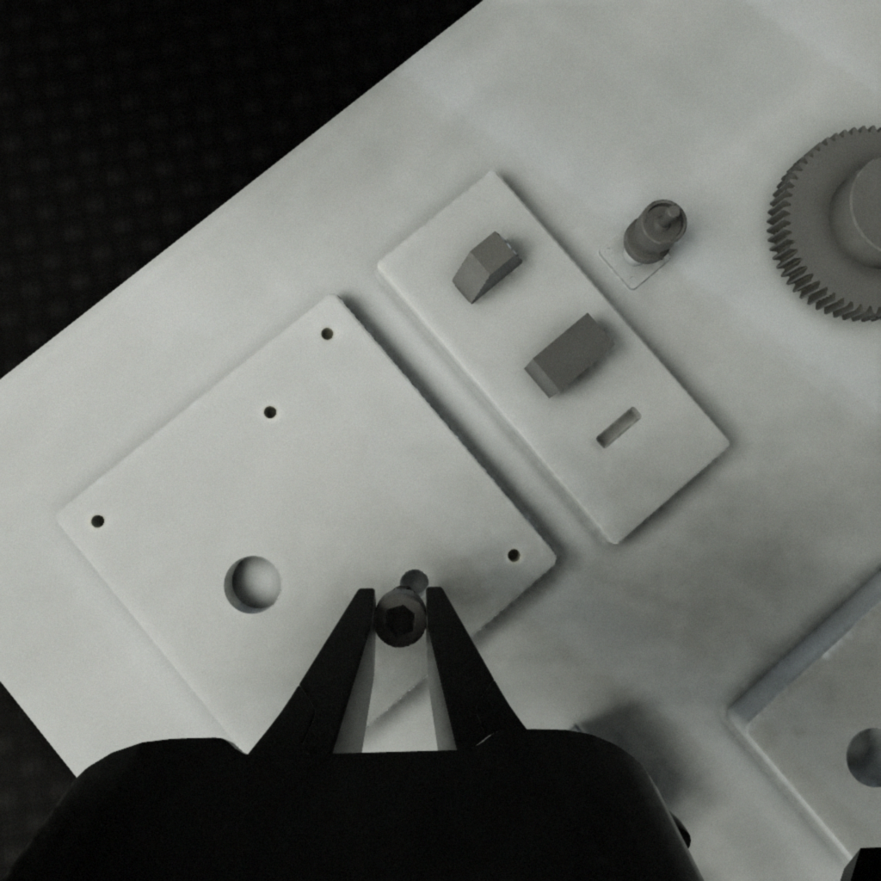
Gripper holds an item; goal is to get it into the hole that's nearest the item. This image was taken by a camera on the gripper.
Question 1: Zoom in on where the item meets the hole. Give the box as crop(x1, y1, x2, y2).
crop(360, 550, 460, 650)
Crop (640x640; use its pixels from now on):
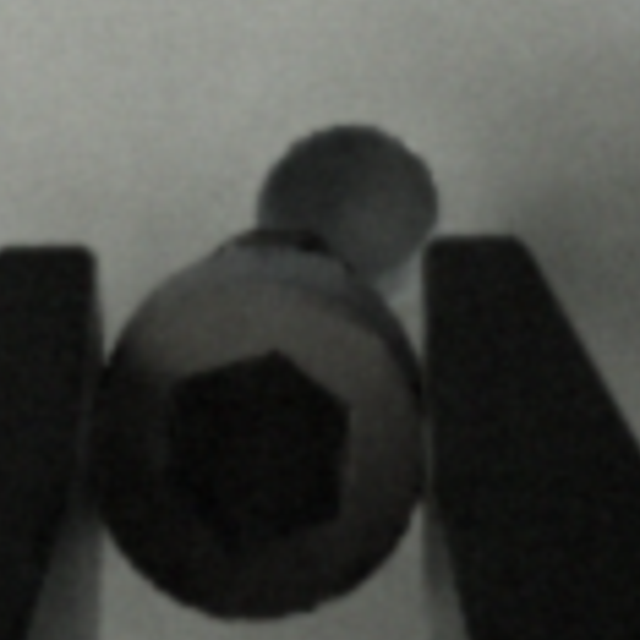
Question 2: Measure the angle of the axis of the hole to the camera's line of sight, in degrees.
9
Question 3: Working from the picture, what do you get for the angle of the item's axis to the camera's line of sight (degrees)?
10
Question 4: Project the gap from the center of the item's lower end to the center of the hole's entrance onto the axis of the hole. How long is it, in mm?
Can't tell exactly when looking along the axis: about 0 to 15 mm. A look from the side would help.
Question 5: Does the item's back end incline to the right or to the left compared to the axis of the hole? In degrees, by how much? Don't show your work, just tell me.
1 degree right
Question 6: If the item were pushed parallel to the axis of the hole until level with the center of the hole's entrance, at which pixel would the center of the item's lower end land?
[283, 272]
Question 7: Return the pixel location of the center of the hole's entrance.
[350, 221]
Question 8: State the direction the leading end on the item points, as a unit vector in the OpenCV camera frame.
[-0.04, 0.08, 1.00]
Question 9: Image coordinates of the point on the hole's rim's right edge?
[443, 220]
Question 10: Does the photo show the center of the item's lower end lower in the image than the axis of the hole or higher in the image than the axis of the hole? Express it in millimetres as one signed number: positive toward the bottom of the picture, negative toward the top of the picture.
2.4
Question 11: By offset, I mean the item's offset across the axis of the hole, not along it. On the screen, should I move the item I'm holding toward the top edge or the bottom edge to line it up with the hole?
top
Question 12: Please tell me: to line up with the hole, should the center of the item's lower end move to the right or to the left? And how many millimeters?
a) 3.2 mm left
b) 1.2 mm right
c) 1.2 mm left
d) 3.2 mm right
d
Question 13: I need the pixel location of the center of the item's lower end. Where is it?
[274, 316]
